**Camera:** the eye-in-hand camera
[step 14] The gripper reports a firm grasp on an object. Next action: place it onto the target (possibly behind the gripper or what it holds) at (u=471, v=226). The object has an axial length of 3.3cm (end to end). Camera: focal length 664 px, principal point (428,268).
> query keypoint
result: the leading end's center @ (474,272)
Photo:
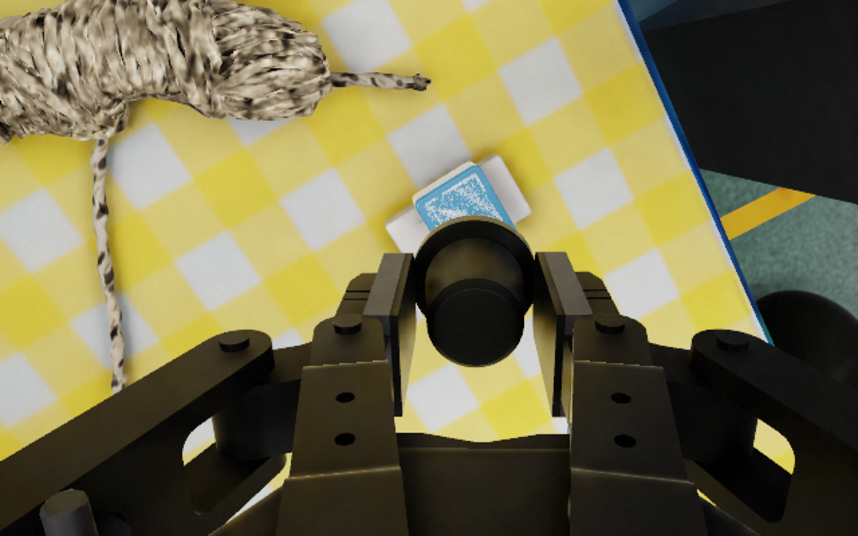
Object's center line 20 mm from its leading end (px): (474,302)
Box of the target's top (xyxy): [412, 162, 528, 288]
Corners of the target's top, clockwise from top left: (412,203), (477,162), (528,249), (465,288)
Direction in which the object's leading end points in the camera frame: [0.05, -0.33, 0.94]
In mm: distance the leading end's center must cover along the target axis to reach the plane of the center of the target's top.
Unclear from nearly end-on: about 96 to 124 mm. A side view would settle it.
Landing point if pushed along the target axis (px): (430,204)
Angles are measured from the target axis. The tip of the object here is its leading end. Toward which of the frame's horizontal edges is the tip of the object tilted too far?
Toward the top edge
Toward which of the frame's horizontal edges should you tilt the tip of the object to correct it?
Toward the bottom edge
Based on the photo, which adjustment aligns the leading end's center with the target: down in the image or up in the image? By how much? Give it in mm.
9.8 mm down
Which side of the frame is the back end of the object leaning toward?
Left
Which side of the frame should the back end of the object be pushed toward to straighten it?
Right
